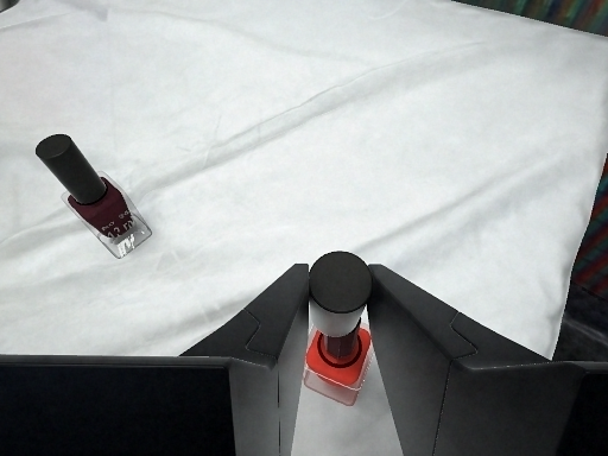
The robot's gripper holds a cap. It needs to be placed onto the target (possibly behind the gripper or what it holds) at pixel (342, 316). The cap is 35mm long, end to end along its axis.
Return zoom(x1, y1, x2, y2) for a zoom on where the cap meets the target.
zoom(270, 220, 400, 350)
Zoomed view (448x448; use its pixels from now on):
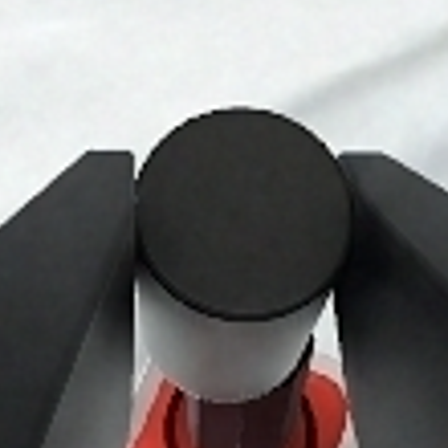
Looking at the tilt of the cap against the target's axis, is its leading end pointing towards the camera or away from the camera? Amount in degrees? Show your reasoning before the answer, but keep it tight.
If it were straight, the cap would be seen about 22° from end-on
It's seen about 13° from end-on
Its back end leans 22 - 13 = 9° towards the camera, so its leading end points away from the camera
So: 9 degrees away
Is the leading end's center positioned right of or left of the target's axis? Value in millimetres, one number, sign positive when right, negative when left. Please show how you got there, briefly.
Leading end at (223, 315), target at (250, 332)
Gap along the axis ≈ 1.4 mm
Pushed straight on, it lands at (223, 320)
Its miss has a component of 28.0 px left
Scale that way ≈ 10.09 px/mm
Offset = 28.0 / 10.09 = 2.8 mm
So: -2.8
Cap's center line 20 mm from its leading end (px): (233, 261)
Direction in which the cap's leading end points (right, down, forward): [0.03, 0.43, 0.90]
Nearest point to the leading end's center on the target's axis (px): (251, 327)
